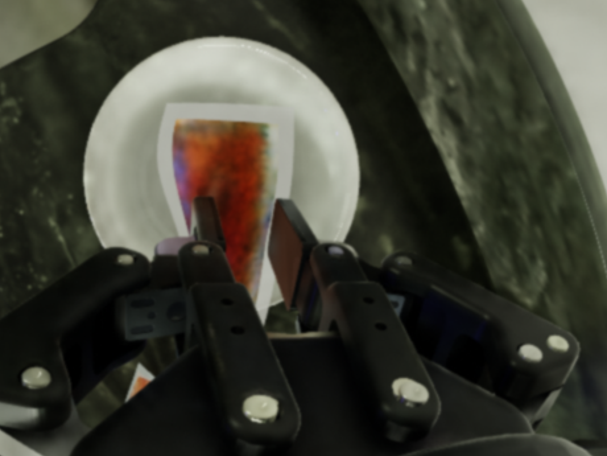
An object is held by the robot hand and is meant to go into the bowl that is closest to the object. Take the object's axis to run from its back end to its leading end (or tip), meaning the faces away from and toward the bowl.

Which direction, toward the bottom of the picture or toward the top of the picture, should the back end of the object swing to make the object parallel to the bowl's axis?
up

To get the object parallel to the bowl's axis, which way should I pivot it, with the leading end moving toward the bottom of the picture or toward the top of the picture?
down

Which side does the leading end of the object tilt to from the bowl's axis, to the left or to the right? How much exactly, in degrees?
0°

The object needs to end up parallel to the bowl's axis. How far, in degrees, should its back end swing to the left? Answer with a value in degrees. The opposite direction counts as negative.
0

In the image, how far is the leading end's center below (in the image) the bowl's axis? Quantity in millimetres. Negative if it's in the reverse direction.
24.3

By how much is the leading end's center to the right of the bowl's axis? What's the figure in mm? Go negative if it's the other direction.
-8.5
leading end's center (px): [213, 235]
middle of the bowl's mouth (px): [226, 172]
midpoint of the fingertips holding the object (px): [239, 224]
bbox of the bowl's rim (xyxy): [89, 41, 354, 309]
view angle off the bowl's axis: 9°
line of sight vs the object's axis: 21°

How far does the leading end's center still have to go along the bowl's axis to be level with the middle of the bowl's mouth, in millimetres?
Unclear from nearly end-on: probably 13 to 35 mm. A look from the side would settle it.
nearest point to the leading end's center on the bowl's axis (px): [236, 166]
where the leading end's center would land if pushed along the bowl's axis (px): [206, 232]
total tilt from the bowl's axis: 17°
